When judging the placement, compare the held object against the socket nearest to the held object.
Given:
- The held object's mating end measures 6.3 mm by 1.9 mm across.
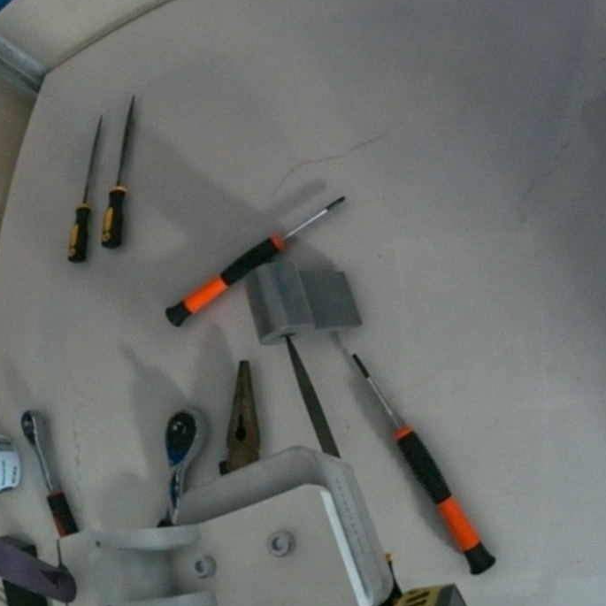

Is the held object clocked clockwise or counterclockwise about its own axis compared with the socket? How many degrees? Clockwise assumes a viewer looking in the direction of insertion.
Can't tell exactly from this view: somewhere between 5° clockwise and 33° counterclockwise. I'd look again from closer, or from another side.
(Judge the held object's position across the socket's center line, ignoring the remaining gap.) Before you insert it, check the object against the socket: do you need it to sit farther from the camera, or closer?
Farther
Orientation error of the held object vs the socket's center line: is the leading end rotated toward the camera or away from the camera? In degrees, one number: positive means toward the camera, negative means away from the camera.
-9
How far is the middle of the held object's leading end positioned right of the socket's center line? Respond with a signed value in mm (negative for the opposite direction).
0
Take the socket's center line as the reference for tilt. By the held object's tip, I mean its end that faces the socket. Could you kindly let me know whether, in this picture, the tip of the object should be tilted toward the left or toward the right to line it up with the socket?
The tip should be tilted toward the right.
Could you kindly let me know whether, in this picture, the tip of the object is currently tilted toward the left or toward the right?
The tip is tilted toward the left.
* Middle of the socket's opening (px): [287, 335]
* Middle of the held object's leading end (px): [287, 336]
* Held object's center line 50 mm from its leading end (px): [321, 429]
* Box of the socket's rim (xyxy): [277, 332, 297, 337]
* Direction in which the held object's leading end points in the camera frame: [-0.32, -0.84, 0.43]
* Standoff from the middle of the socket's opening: 2 mm
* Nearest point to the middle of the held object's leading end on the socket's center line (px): [288, 339]
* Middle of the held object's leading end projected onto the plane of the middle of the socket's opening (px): [286, 332]
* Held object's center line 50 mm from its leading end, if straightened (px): [315, 432]
